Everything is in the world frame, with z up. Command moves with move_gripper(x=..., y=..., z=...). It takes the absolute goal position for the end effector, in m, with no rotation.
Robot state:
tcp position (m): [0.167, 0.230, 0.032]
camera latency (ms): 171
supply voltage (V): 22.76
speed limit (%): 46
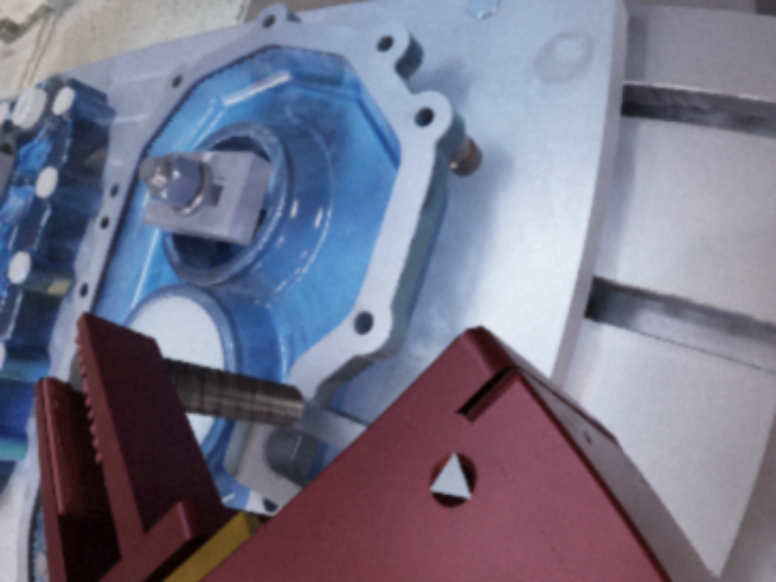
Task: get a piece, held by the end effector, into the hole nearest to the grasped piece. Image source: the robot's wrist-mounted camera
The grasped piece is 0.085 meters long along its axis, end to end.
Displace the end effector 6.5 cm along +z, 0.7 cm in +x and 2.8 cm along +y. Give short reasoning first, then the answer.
Now at [0.167, 0.230, 0.032]
Move by [0.007, 0.028, 0.065]
x: 0.167 + 0.007 = 0.174
y: 0.230 + 0.028 = 0.258
z: 0.032 + 0.065 = 0.097
Answer: move_gripper(x=0.174, y=0.258, z=0.097)
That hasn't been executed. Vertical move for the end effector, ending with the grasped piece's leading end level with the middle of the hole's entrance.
move_gripper(x=0.167, y=0.230, z=0.019)
